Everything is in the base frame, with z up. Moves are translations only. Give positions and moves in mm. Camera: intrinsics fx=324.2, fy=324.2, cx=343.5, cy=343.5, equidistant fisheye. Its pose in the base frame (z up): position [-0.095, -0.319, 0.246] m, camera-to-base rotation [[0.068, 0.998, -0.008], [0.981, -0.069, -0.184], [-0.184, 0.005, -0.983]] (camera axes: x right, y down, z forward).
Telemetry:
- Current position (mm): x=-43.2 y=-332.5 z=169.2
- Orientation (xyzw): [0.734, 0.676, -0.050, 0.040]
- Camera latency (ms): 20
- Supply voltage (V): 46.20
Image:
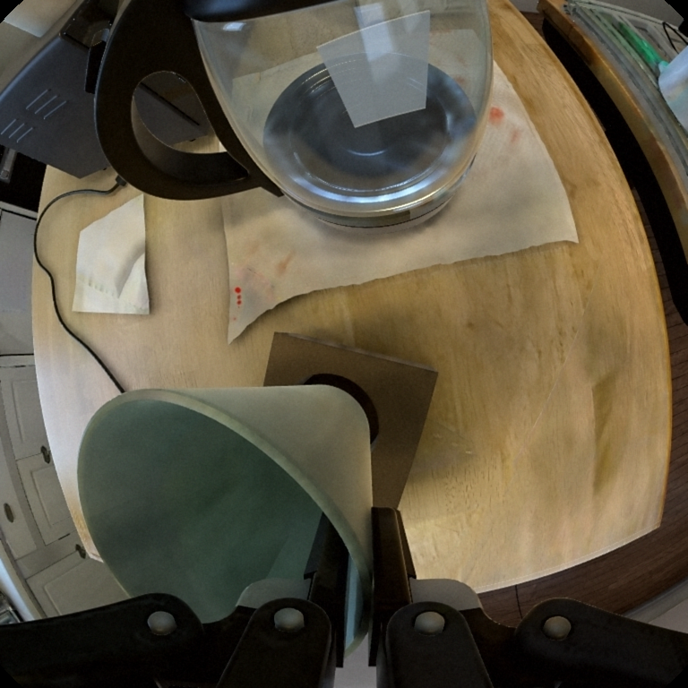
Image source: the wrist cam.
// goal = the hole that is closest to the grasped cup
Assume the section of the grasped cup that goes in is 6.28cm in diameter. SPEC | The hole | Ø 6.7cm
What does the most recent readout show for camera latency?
20 ms

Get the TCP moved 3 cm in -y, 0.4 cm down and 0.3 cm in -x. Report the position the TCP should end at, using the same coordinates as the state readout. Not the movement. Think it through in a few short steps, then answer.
Now at x=-43.2 y=-332.5 z=169.2
Move by x=-3.0 y=-30.0 z=-4.0
x: -43.2 - 3.0 = -46.2
y: -332.5 - 30.0 = -362.5
z: 169.2 - 4.0 = 165.2
Final answer: x=-46.2 y=-362.5 z=165.2

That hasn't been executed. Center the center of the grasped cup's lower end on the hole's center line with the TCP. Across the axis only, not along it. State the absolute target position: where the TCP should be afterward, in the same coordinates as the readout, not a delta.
x=-41.4 y=-335.4 z=169.2
